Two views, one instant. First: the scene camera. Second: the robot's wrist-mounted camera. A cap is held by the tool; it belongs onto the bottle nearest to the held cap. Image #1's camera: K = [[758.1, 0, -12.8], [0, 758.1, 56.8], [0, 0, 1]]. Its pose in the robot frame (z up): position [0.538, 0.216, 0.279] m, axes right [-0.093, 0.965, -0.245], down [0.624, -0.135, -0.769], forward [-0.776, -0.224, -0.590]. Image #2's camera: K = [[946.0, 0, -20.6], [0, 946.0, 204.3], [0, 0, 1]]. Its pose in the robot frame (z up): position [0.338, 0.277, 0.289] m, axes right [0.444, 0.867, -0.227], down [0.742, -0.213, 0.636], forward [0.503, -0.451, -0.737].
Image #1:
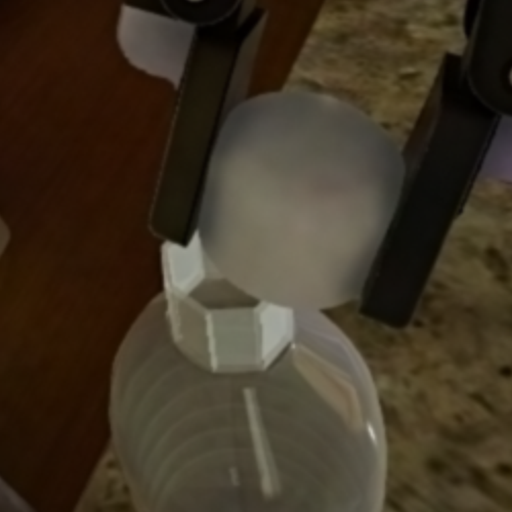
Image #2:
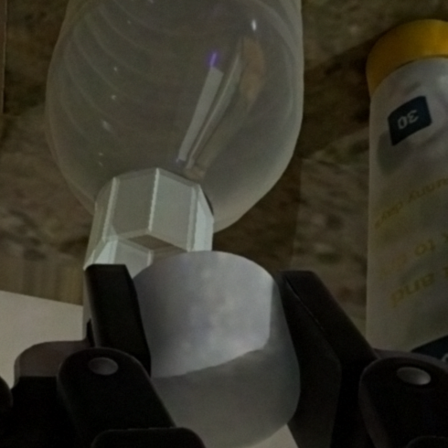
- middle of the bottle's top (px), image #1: (223, 262)
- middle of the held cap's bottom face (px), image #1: (284, 233)
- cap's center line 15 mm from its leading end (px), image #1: (302, 175)
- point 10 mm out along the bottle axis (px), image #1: (220, 226)
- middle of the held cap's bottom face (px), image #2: (198, 310)
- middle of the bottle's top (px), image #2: (145, 275)
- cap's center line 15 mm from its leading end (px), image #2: (210, 374)
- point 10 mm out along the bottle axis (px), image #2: (139, 313)
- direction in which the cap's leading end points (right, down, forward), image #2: [0.05, -0.62, 0.78]
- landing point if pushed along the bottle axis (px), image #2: (201, 273)
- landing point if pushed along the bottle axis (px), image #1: (285, 268)
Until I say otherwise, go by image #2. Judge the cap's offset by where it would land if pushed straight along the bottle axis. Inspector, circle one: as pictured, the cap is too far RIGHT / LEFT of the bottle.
Right
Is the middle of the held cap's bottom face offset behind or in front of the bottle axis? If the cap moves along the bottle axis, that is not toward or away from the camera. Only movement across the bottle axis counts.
in front
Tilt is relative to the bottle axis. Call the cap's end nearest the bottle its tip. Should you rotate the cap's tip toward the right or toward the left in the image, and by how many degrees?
Toward the right, 10.5°
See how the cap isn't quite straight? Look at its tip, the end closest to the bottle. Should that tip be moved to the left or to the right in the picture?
Right
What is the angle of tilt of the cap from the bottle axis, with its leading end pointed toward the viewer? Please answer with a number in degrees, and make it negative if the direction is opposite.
-2.0
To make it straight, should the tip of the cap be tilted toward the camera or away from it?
The tip should be tilted 2.0° toward the camera.
